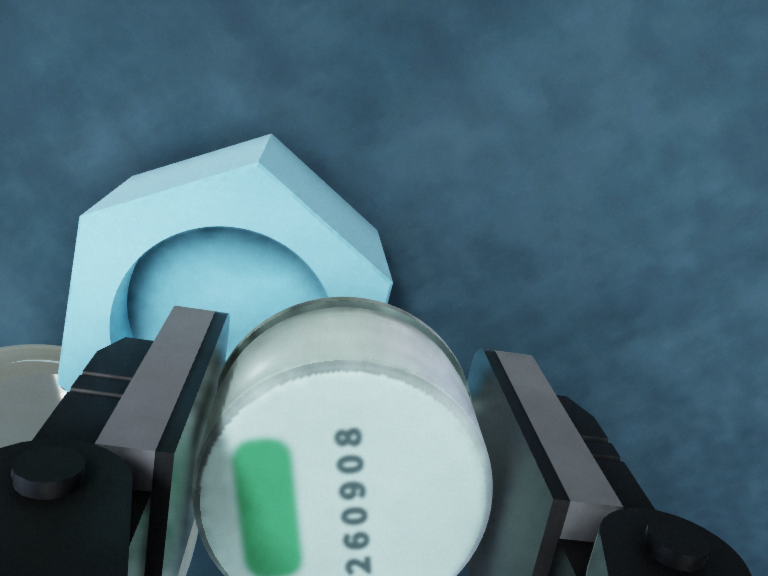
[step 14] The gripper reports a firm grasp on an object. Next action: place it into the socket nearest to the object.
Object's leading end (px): (342, 418)
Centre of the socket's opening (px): (223, 334)
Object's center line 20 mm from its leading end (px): (344, 503)
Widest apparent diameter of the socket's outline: 226 px
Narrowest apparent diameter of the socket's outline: 207 px
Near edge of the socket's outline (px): (234, 227)
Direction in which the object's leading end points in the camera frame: [-0.06, -0.29, 0.95]
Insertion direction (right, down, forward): [-0.08, -0.30, 0.95]
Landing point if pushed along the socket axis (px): (337, 343)
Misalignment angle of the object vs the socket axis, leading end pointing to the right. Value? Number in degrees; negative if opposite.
1
